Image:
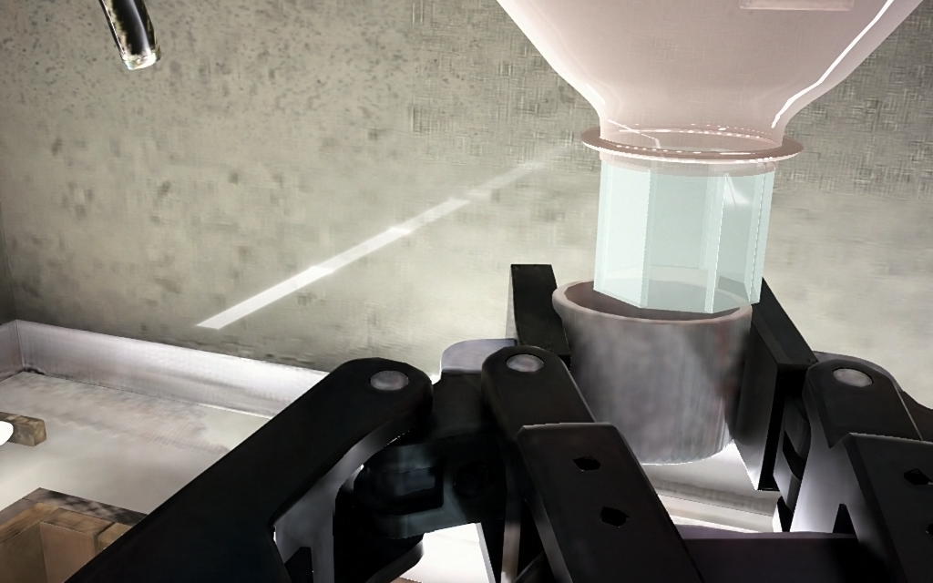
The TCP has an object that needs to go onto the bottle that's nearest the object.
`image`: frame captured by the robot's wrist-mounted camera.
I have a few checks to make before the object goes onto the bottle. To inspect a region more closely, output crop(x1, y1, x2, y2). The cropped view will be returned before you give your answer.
crop(430, 190, 800, 560)
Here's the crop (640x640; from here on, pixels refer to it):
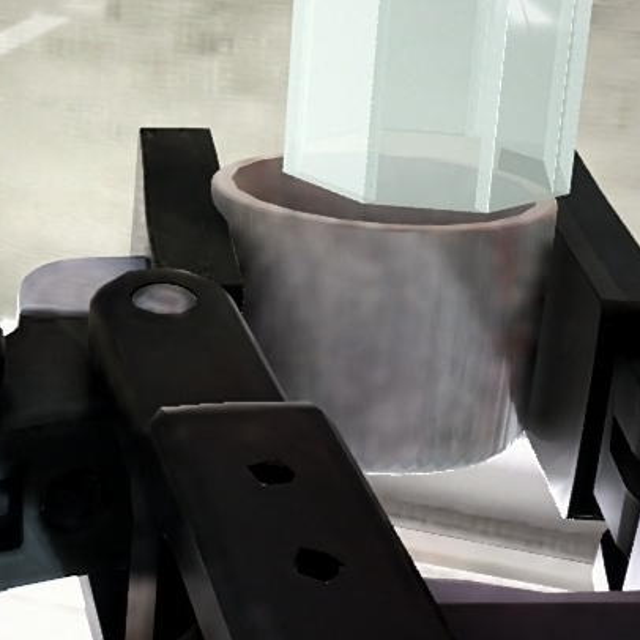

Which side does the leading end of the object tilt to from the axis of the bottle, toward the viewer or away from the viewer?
away

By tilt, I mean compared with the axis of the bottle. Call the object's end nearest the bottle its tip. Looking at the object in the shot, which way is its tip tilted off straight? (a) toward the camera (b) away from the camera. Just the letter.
b

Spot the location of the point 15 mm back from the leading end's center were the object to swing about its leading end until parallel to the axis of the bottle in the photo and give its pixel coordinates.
[370, 330]

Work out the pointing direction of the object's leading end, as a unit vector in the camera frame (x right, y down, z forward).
[0.04, -0.97, -0.24]

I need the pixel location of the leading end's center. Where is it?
[382, 183]

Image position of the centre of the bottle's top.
[422, 165]

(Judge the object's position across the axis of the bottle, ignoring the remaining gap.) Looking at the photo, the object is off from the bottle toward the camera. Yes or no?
No

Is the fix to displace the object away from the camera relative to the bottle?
No

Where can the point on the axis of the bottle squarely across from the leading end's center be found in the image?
[419, 194]

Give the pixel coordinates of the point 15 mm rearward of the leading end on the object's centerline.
[368, 334]

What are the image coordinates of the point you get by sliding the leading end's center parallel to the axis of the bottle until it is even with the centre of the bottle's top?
[384, 155]

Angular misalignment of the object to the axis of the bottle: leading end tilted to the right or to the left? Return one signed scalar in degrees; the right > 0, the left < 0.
0

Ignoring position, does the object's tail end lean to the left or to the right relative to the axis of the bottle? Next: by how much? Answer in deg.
0°

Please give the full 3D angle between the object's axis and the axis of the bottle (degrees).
4
